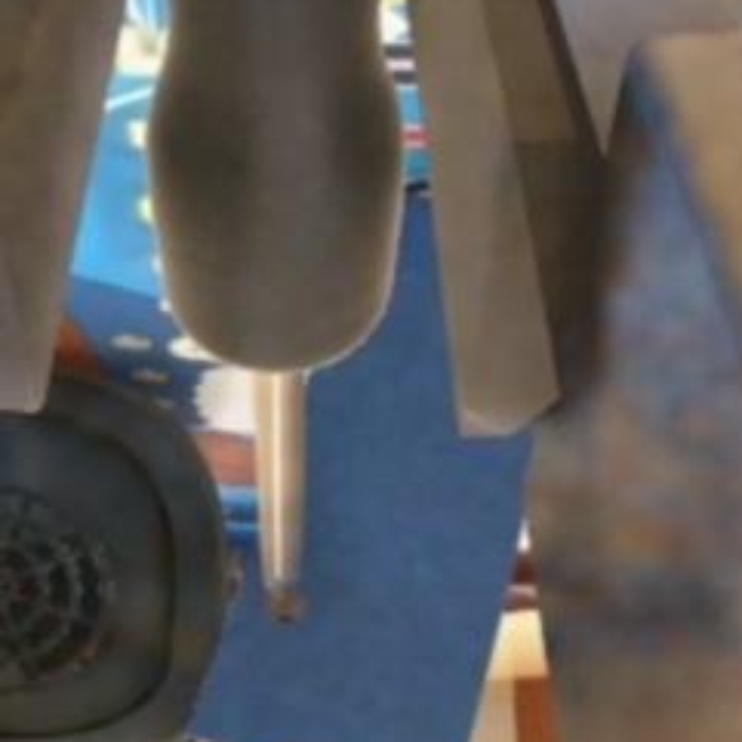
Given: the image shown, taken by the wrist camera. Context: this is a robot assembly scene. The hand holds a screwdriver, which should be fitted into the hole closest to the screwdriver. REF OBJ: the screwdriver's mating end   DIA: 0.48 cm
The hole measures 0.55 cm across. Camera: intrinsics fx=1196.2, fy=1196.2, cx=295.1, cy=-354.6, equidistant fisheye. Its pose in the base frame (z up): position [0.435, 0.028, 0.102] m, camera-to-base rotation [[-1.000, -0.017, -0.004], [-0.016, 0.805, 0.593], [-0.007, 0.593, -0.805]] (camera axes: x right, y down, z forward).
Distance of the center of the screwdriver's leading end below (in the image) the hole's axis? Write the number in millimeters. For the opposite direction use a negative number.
2

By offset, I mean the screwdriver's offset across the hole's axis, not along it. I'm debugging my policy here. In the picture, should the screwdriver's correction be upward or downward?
Upward

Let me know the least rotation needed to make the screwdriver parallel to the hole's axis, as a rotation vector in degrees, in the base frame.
[-12, 0, -1]

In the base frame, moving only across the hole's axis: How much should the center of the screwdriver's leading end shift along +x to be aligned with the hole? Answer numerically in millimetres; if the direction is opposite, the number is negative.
-1

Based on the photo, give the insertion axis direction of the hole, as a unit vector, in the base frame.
[0.00, 1.00, 0.00]

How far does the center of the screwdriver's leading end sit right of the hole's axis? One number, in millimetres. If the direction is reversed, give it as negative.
-1

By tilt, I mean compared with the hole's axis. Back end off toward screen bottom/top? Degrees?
Toward screen top, 12°

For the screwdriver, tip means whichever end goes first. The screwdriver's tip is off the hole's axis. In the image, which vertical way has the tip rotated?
Down
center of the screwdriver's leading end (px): (282,592)
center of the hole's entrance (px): (285,604)
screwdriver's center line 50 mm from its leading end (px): (280,422)
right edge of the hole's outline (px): (304,604)
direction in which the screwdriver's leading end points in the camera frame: [0.00, 0.91, 0.41]

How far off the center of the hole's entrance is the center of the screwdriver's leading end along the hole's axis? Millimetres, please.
Can't tell exactly when looking along the axis: about 18 to 38 mm. A look from the side would help.
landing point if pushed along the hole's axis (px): (281,614)
